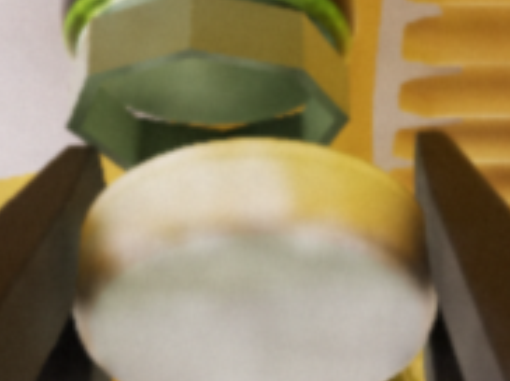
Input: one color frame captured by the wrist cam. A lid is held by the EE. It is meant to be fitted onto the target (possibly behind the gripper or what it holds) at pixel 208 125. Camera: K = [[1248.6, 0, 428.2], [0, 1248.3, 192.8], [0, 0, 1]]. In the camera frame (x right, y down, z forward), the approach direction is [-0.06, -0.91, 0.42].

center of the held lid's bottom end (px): (258, 249)
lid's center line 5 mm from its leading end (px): (258, 294)
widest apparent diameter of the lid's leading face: 350 px
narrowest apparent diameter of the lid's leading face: 206 px
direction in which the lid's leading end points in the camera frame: [-0.08, -0.78, 0.62]
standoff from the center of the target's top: 12.9 mm
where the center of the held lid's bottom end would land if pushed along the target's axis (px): (258, 128)

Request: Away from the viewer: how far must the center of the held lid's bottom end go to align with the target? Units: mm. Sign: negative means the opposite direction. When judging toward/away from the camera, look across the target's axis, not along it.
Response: -0.4

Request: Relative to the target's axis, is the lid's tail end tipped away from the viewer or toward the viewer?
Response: toward

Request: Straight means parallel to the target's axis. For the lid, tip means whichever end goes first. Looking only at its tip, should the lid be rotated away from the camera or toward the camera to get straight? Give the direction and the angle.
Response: Toward the camera, 13.6°
